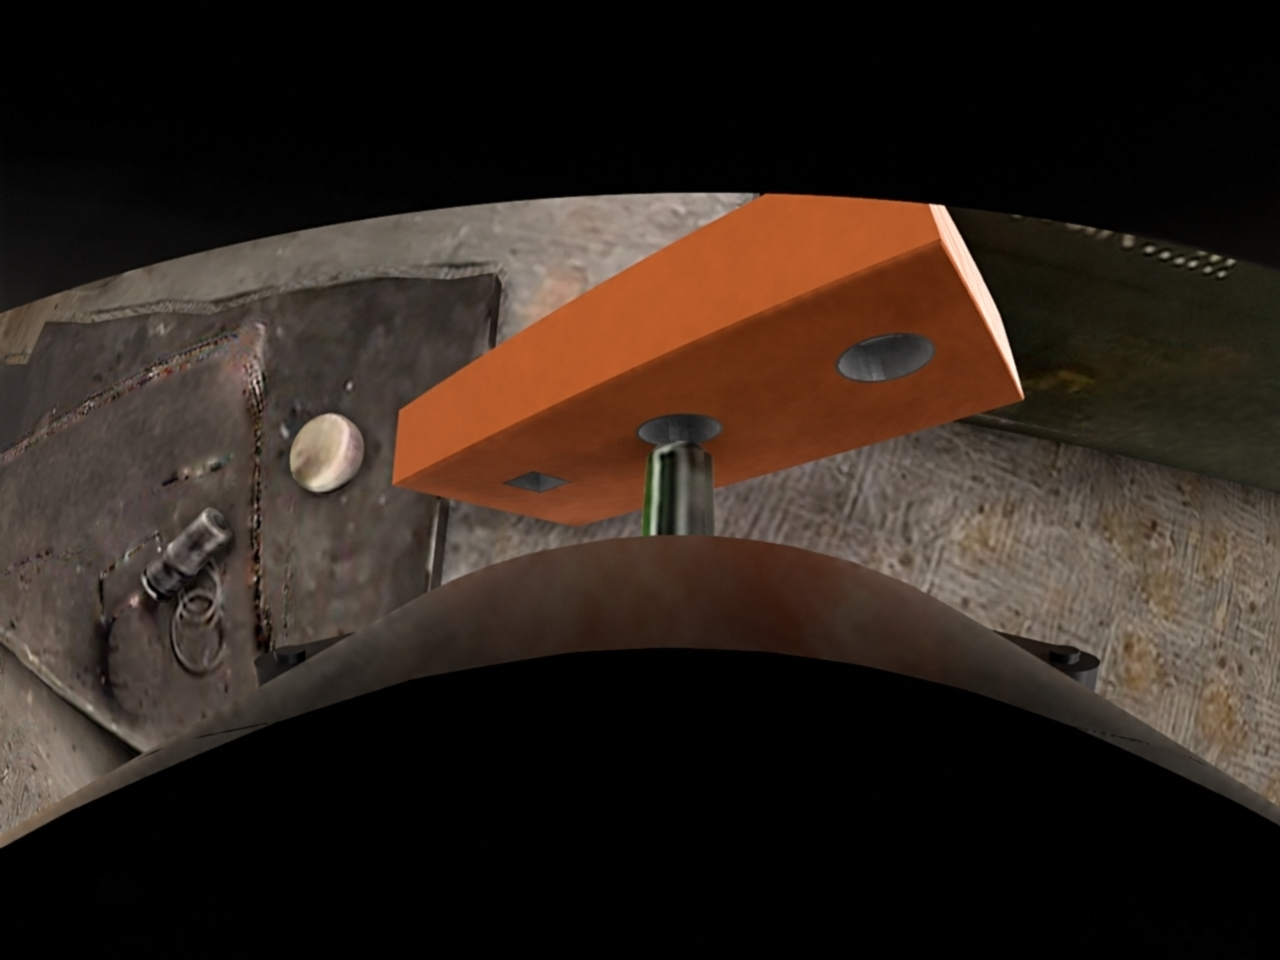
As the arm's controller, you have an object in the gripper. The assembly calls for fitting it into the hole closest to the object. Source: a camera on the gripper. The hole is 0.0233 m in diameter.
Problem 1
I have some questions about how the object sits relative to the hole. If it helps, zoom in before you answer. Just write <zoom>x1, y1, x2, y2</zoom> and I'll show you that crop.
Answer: <zoom>590, 350, 770, 530</zoom>
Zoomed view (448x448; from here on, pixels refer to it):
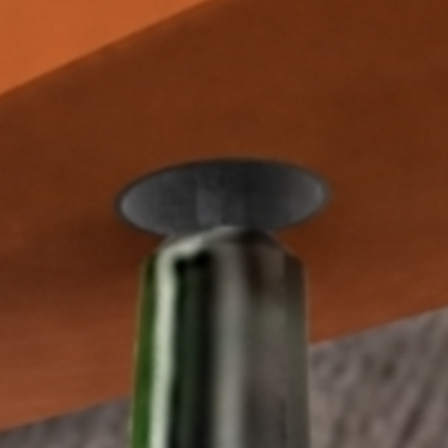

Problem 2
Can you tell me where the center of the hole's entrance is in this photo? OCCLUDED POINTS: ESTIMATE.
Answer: (222, 202)

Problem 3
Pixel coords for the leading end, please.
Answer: (223, 245)

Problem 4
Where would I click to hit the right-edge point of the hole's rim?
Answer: (322, 195)

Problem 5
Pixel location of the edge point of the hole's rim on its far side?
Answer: (224, 238)

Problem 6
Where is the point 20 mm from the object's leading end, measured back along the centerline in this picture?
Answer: (221, 410)

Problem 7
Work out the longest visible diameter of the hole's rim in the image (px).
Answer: 201 px

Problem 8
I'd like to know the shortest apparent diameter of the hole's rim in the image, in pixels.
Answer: 76 px

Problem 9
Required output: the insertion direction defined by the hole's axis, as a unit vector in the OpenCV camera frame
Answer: [-0.04, -0.95, 0.31]

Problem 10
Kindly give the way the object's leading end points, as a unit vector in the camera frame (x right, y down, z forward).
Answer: [0.03, -0.96, 0.27]

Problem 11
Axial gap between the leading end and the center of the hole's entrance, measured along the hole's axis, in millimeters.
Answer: 4 mm

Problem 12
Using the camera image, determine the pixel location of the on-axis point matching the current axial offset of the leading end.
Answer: (224, 233)

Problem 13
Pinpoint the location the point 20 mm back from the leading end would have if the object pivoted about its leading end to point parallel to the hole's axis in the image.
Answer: (233, 408)

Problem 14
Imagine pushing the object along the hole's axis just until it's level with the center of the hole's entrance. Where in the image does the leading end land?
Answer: (221, 215)

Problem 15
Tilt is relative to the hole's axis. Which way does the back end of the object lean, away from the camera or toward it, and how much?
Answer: Away from the camera, 2 degrees.

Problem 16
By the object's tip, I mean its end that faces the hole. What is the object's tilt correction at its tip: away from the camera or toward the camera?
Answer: The tip needs 2° away from the camera.

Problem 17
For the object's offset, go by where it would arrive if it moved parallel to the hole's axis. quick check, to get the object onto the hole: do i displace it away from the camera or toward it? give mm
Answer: toward the camera, 4 mm

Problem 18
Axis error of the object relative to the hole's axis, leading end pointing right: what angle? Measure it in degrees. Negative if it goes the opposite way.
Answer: 4

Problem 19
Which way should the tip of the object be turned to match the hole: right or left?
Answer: Left
